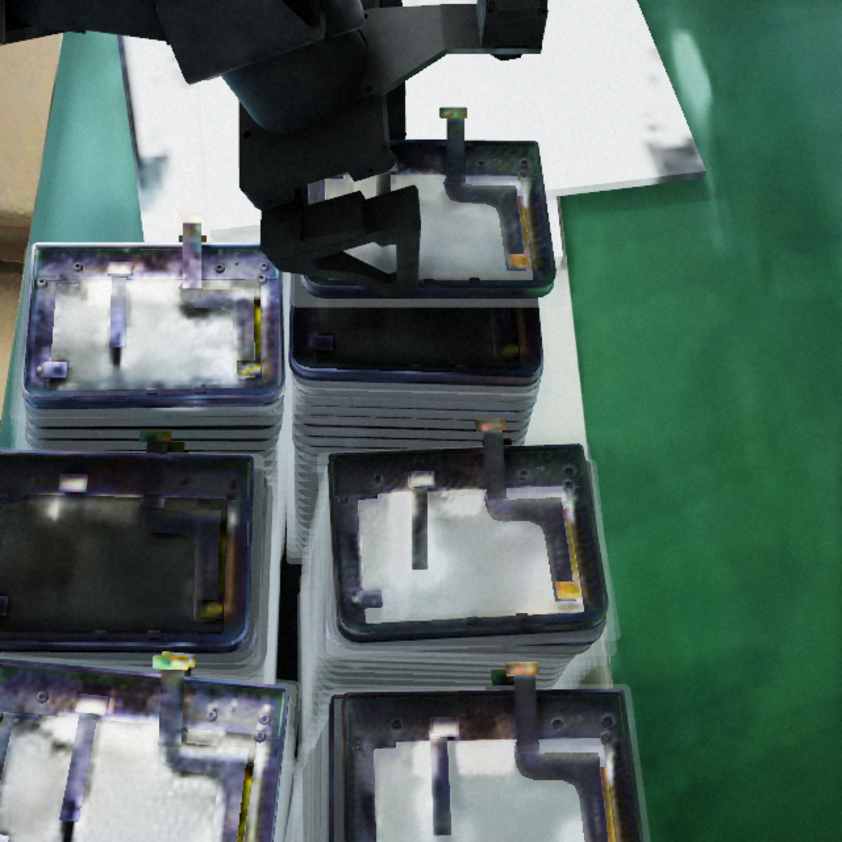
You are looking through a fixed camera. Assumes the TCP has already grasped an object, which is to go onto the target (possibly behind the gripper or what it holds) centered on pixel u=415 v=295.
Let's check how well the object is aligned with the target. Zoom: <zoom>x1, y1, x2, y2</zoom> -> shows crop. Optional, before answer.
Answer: <zoom>160, 40, 650, 530</zoom>
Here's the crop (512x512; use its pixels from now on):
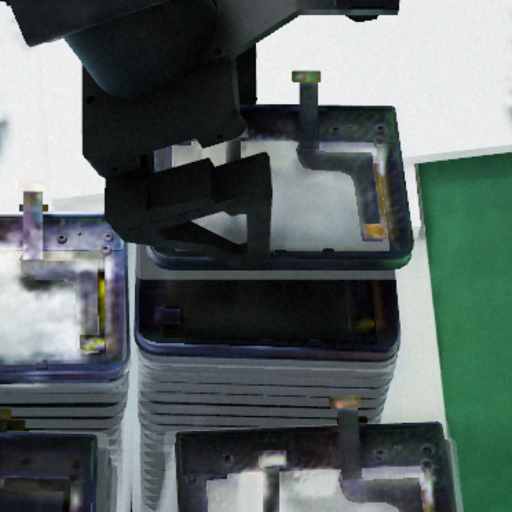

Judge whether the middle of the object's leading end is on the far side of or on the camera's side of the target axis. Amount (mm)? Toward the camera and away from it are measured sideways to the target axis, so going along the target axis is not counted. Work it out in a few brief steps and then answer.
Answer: Bottom at (275, 190), target at (267, 267)
Gap along the axis ≈ 15.1 mm
Pushed straight on, it lands at (272, 210)
Its miss has a component of 56.9 px away from the camera
Scale that way ≈ 1.69 px/mm
Offset = 56.9 / 1.69 = 33.7 mm
Final answer: Far side, 33.7 mm

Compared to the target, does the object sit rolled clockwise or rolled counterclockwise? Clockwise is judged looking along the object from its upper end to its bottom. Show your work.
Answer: Across its bottom, its midline runs from (134, 189) to (413, 191)
Matched to the target, that would run from (134, 185) to (413, 195)
So it's rolled about 2° counterclockwise
Final answer: Counterclockwise
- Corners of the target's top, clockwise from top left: (137, 184), (389, 195), (403, 354), (133, 346)
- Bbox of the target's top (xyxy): [133, 184, 403, 354]
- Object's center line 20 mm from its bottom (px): (279, 163)
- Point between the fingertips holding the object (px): (249, 181)
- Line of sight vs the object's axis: 38 degrees
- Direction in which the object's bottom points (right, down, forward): [-0.09, 0.49, 0.87]
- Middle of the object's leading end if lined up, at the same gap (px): (270, 247)
